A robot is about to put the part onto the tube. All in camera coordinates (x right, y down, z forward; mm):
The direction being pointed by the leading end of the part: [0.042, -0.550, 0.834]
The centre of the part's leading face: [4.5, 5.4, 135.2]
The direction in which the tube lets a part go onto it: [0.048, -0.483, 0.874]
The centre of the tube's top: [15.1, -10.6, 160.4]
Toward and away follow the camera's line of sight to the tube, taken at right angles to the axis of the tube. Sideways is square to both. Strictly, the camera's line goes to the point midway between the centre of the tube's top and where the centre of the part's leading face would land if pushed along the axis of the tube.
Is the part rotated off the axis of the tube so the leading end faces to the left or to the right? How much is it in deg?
0°
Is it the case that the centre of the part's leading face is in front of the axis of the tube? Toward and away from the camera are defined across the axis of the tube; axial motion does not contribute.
No
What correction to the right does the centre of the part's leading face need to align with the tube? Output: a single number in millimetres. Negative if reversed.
+9.2
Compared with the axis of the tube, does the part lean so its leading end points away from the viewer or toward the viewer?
Toward
